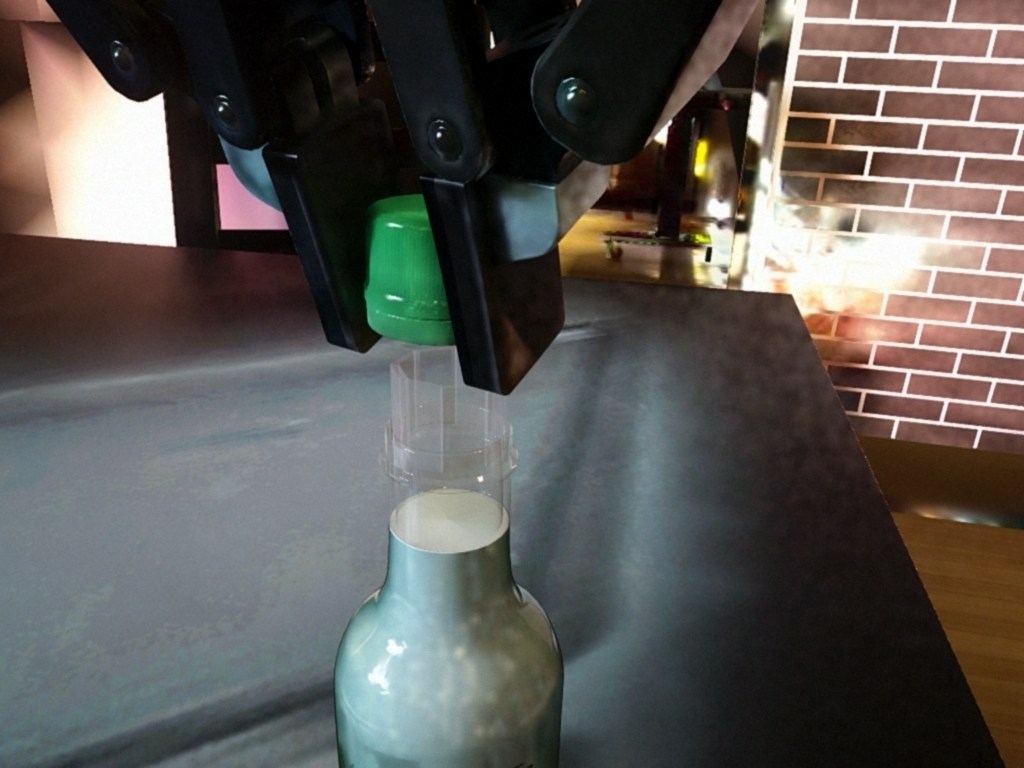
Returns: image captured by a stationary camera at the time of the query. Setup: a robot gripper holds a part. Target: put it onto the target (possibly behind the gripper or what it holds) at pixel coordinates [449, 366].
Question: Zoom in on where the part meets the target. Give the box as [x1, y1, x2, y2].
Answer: [290, 210, 560, 480]
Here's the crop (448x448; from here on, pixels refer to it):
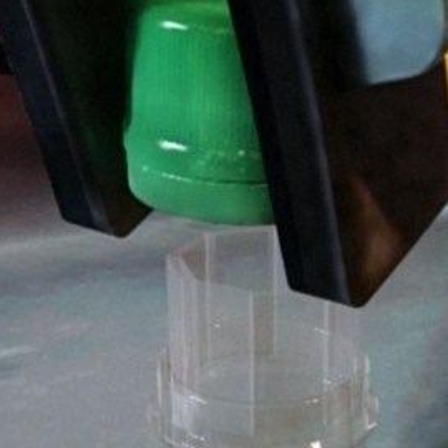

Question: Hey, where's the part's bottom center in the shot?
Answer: x=252, y=185

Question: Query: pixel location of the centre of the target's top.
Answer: x=264, y=259

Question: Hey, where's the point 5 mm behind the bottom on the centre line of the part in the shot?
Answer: x=253, y=138

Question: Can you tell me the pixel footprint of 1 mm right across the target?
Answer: 9.4

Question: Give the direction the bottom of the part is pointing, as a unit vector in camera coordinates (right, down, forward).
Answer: [-0.04, 0.92, 0.38]

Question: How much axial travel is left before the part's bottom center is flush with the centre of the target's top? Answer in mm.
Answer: 8.8 mm

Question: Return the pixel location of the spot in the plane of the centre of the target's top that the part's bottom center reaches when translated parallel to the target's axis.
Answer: x=253, y=264

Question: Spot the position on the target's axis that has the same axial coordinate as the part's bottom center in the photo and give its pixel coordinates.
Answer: x=264, y=180

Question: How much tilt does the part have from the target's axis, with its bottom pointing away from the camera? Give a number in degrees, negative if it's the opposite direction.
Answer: 0.1

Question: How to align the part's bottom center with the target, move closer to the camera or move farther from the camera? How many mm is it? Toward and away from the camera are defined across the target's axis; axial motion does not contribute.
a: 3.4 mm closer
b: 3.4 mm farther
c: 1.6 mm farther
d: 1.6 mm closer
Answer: c

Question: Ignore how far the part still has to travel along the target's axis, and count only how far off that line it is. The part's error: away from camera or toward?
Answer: Toward the camera.
